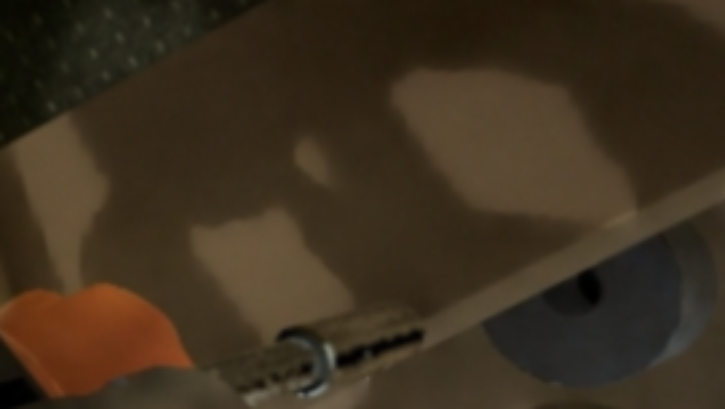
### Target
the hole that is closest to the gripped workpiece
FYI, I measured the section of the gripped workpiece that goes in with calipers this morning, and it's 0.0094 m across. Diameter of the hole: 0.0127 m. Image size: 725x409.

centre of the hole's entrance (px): (570, 289)
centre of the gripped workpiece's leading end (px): (419, 321)
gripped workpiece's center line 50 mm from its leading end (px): (285, 366)
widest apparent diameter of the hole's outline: 60 px
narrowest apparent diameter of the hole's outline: 54 px
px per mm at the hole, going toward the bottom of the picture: 4.4
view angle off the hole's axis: 15°
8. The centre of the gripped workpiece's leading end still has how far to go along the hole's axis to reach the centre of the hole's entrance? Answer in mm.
Hard to tell from nearly end-on: probably 80 to 110 mm. A look from the side would settle it.
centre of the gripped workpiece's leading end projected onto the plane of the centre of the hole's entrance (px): (577, 287)
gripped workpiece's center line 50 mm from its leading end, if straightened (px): (276, 351)
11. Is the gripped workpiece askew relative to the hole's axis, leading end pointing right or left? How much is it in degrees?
left, 1°
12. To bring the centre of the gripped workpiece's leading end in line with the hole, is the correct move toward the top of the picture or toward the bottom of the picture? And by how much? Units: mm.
0 mm
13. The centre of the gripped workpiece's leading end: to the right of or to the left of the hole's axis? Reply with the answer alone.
right
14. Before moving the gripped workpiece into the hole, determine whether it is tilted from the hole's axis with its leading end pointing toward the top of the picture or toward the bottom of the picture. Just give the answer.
up
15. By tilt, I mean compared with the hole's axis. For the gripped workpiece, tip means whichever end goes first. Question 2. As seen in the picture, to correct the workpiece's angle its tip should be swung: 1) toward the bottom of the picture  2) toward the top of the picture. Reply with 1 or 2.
1
